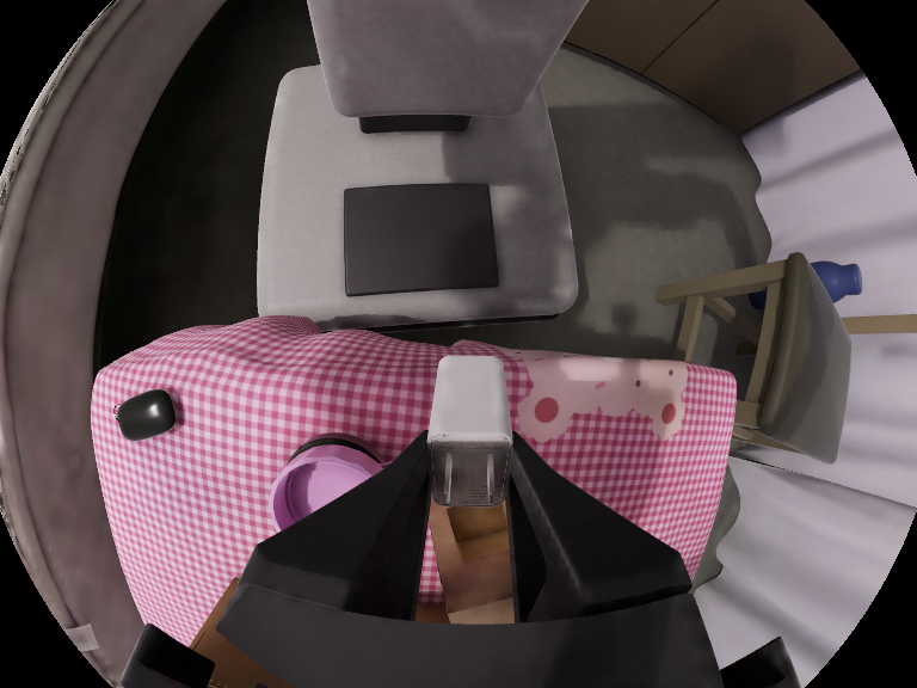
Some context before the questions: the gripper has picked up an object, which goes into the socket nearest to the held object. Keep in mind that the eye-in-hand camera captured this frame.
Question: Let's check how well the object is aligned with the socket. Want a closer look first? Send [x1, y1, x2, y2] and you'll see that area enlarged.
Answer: [340, 300, 640, 600]
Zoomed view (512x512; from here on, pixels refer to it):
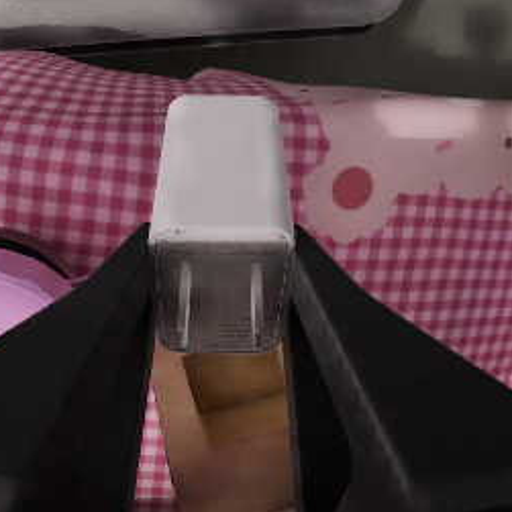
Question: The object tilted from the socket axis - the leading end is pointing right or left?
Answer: Left
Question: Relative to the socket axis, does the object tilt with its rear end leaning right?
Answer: Yes
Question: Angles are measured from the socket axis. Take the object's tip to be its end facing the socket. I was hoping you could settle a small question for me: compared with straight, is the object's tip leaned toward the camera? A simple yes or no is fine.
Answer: No
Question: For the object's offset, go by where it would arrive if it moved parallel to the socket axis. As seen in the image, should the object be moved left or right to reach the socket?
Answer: Right
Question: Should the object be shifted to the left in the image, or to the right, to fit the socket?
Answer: It should be shifted to the right.
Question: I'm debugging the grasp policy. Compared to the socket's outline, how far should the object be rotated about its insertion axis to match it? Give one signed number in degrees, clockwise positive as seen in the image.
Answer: -15°
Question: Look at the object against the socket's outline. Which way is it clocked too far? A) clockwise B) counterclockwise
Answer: A
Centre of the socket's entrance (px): (246, 382)
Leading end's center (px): (220, 280)
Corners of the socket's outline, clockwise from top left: (179, 355), (274, 331), (331, 412), (208, 447)
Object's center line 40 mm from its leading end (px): (223, 151)
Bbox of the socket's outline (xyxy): [179, 331, 331, 447]
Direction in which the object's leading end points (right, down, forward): [0.00, 0.87, 0.50]
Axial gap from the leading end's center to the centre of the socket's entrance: 31 mm
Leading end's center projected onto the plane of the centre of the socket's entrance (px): (240, 381)
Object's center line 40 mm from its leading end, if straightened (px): (189, 120)
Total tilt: 30°
